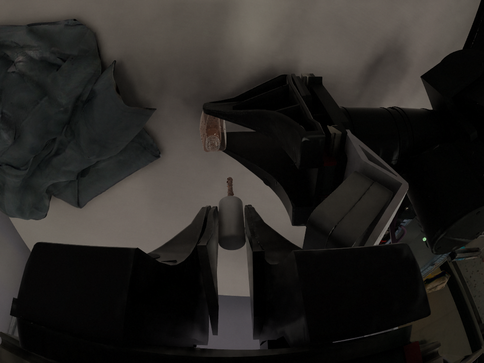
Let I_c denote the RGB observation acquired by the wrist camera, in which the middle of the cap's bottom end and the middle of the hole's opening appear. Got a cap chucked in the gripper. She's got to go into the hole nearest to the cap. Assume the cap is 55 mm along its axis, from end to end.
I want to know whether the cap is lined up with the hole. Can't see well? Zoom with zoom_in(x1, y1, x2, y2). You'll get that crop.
zoom_in(180, 130, 280, 230)
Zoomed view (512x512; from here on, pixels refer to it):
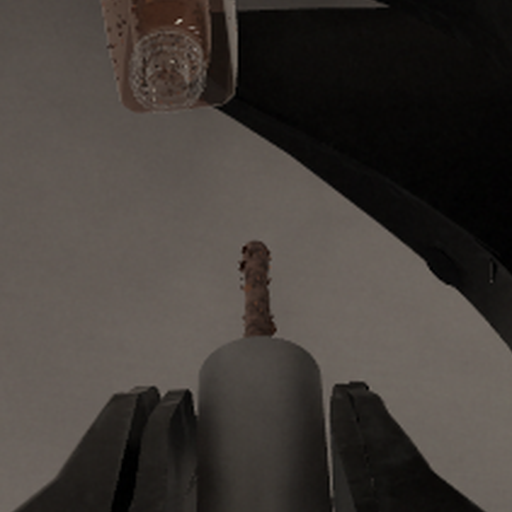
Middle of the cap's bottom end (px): (254,249)
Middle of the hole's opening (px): (166,86)
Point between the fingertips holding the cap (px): (254,320)
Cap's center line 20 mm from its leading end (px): (258,352)
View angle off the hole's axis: 34°
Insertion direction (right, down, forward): [-0.04, -0.67, 0.75]
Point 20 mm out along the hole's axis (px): (159,165)
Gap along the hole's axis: 33.7 mm
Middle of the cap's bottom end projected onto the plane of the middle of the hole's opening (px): (253,106)
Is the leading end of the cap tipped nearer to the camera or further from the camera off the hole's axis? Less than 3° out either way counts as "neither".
neither
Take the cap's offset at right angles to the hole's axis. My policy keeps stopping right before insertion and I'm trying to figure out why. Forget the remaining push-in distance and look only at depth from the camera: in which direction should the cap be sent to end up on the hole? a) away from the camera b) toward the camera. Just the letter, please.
b
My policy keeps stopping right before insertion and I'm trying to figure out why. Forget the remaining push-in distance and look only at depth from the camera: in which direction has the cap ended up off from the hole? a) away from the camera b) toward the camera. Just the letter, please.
a
